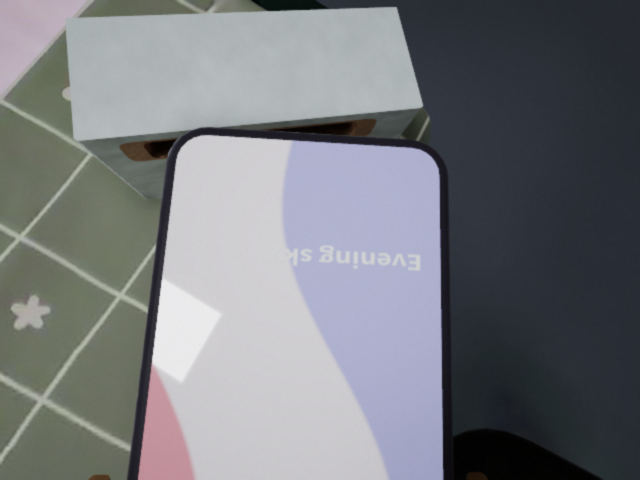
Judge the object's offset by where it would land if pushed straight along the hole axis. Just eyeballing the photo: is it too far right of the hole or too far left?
It's too far right.
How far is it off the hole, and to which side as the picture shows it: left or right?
15.9 mm to the right
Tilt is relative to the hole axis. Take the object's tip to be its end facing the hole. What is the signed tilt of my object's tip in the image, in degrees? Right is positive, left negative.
13.5°
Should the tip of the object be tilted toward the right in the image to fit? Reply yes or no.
no
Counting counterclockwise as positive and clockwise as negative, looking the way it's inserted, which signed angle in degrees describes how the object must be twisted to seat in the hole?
-6.2°
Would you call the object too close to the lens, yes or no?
Yes
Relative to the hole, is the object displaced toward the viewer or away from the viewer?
Toward the viewer
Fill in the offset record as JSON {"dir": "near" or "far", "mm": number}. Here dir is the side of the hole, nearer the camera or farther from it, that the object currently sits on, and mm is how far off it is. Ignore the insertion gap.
{"dir": "near", "mm": 26.1}
